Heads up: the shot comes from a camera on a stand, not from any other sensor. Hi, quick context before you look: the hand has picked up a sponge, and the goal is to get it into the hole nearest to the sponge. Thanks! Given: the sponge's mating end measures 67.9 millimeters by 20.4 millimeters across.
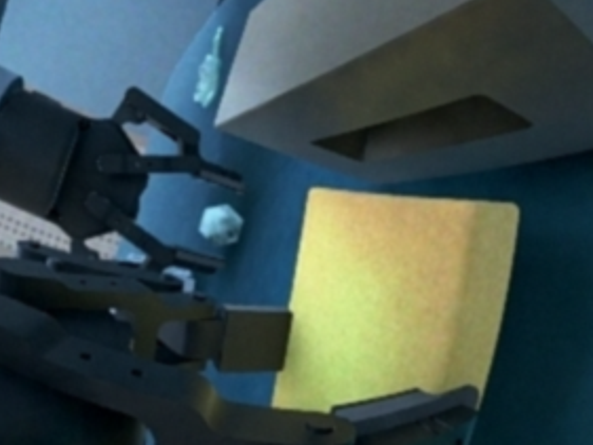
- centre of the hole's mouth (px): [406, 137]
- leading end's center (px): [399, 196]
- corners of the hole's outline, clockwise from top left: [306, 142], [481, 92], [537, 125], [362, 162]
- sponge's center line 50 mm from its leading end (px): [371, 364]
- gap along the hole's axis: 17.4 mm
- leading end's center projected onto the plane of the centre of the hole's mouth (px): [407, 137]
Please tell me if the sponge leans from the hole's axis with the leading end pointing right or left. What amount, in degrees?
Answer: left, 2 degrees
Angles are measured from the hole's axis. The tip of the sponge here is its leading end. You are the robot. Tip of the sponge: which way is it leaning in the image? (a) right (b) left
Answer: b
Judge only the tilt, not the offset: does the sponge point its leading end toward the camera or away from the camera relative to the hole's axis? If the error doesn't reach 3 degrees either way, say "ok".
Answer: toward
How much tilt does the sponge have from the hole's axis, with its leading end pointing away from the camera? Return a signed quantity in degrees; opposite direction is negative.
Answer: -10
